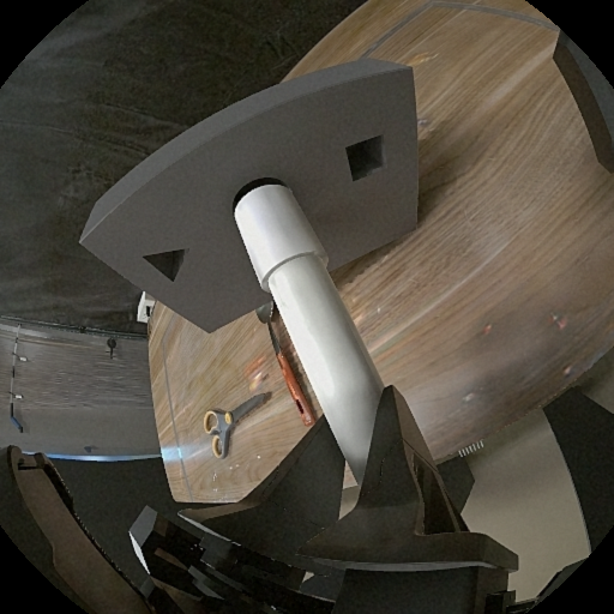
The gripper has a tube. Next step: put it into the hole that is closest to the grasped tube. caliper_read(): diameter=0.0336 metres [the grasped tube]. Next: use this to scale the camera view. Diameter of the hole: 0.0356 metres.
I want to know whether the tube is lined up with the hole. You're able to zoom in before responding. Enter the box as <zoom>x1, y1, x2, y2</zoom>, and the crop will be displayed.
<zoom>120, 80, 450, 410</zoom>
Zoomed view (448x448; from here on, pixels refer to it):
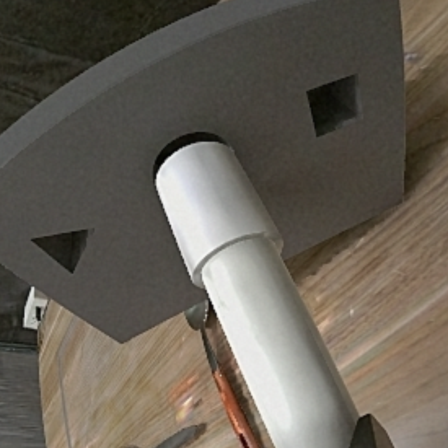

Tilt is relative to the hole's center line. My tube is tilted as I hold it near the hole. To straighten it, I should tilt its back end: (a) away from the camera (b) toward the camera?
b

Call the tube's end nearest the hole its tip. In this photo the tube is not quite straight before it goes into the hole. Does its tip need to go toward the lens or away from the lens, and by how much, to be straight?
Away from the lens, 13°

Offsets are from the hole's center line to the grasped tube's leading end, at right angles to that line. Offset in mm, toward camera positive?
2.3 mm

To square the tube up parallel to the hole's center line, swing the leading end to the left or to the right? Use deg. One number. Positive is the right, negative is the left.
0

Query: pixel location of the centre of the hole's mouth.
[194, 169]

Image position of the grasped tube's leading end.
[196, 173]

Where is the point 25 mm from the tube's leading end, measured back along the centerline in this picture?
[218, 220]

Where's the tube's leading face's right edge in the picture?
[235, 156]

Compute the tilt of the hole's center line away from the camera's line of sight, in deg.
35

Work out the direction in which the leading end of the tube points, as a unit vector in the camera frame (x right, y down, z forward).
[-0.40, -0.86, 0.30]

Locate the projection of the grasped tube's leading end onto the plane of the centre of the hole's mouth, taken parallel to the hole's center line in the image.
[193, 165]

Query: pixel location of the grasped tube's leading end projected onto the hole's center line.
[198, 177]

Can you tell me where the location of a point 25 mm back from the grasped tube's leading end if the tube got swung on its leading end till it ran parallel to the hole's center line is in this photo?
[213, 211]
